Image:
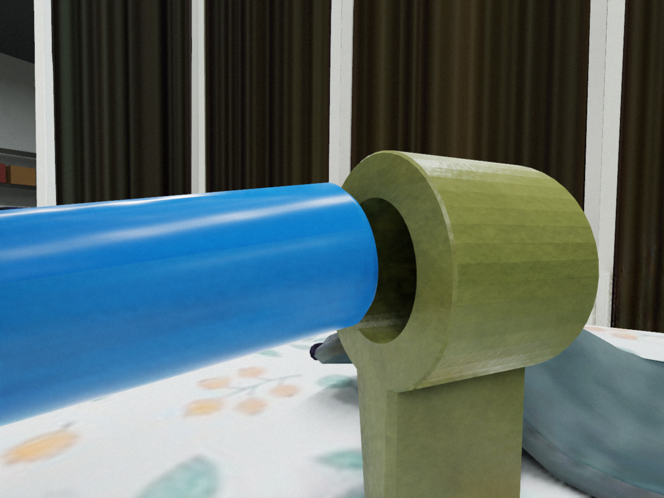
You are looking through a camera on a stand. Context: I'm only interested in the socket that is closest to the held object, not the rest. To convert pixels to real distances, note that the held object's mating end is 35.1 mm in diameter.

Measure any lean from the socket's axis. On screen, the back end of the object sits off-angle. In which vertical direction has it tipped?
Down

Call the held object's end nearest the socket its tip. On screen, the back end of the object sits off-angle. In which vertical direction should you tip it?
Up

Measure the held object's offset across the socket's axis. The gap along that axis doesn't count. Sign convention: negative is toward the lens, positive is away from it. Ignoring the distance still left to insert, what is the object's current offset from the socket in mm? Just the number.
2.3

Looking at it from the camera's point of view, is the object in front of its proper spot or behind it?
behind

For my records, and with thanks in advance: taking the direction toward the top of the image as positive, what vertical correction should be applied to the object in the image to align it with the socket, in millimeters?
-4.3 mm

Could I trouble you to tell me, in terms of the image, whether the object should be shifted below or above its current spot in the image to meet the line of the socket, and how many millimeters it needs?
Below, 4.3 mm

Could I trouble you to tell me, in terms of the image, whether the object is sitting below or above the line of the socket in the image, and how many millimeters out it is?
Above, 4.3 mm
